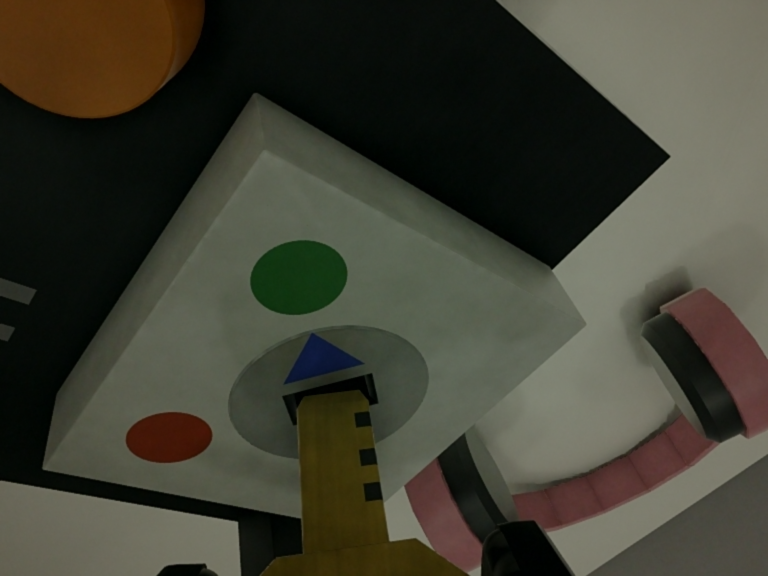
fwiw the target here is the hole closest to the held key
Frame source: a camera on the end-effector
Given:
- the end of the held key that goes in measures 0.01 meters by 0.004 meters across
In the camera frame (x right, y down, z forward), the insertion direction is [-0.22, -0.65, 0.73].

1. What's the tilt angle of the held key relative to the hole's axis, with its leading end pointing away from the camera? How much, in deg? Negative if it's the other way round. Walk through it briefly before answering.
Leading end at (331, 396)
20 mm back along its center line: (344, 524)
If it were straight, that would be at (358, 523)
The difference has a component of 1.5 px nearer to the camera
At about 4.11 px/mm, that's 1.5 / 4.11 = 0.4 mm
Its back end leans asin(0.4 / 20) = 1° that way, so its leading end points further from the camera
So: 1

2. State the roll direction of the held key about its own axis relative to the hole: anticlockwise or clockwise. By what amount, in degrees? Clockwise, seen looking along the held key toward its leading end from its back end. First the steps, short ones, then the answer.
Across its leading end, its midline runs from (300, 400) to (363, 392)
Matched to the hole, that would run from (301, 402) to (362, 390)
So it's rolled about 6° clockwise
So: 6° clockwise

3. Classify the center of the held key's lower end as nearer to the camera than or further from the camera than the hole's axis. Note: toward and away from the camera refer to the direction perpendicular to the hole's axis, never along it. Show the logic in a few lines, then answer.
Leading end at (331, 396), hole at (331, 399)
Gap along the axis ≈ 1.4 mm
Pushed straight in, it lands at (330, 388)
Its miss has a component of 11.1 px nearer to the camera
Scale that way ≈ 4.32 px/mm
Offset = 11.1 / 4.32 = 2.6 mm
So: Nearer

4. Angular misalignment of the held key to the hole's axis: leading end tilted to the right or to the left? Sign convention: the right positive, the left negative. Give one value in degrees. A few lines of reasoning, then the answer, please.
Leading end at (331, 396)
20 mm back along its center line: (344, 524)
If it were straight, that would be at (358, 523)
The difference has a component of 13.8 px to the left
At about 8.33 px/mm, that's 13.8 / 8.33 = 1.7 mm
Its back end leans asin(1.7 / 20) = 5° that way, so its leading end points to the right
So: 5

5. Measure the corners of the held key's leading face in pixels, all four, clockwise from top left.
(299, 393), (362, 385), (363, 399), (301, 406)

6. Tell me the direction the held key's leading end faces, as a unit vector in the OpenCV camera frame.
[-0.14, -0.65, 0.75]

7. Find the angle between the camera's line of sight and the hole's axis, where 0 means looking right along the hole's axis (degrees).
52

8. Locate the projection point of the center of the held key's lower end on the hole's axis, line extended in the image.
(333, 407)
